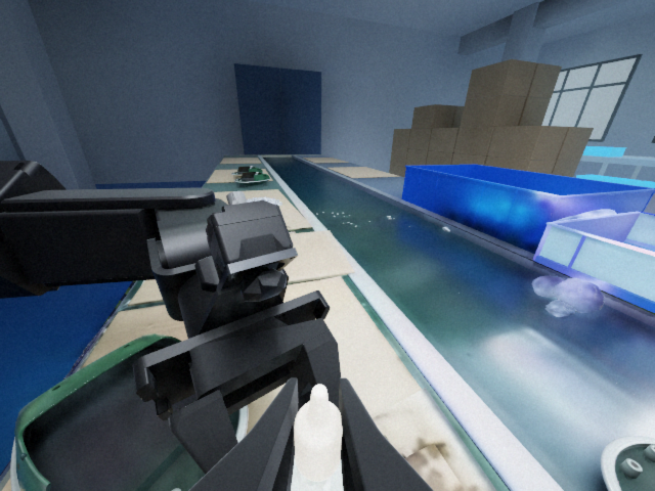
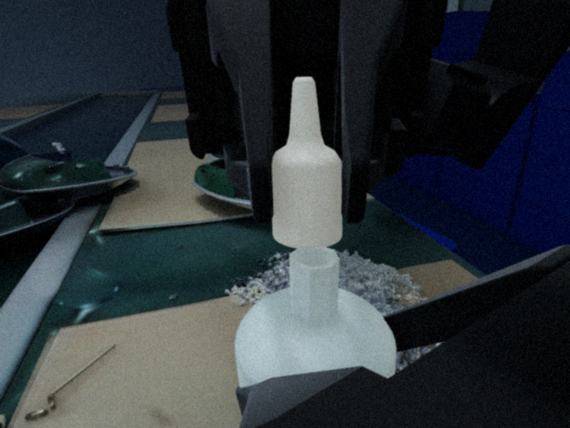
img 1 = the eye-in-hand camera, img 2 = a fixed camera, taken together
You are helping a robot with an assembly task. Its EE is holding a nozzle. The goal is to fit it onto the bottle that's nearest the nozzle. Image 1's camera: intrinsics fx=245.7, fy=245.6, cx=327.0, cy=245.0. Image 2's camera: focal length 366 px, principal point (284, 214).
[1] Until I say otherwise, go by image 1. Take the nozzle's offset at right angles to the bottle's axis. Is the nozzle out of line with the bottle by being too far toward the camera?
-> No
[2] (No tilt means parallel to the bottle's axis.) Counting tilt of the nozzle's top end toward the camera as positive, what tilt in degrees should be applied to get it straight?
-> -1.7°
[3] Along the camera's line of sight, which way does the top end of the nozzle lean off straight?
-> Toward the camera
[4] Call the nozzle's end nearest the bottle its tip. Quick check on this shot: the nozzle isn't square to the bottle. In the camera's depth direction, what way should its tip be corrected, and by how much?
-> Toward the camera, 1.7°
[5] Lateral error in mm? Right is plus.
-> 1.8 mm
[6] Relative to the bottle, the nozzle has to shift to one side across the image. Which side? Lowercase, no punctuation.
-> left
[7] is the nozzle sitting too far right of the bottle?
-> yes
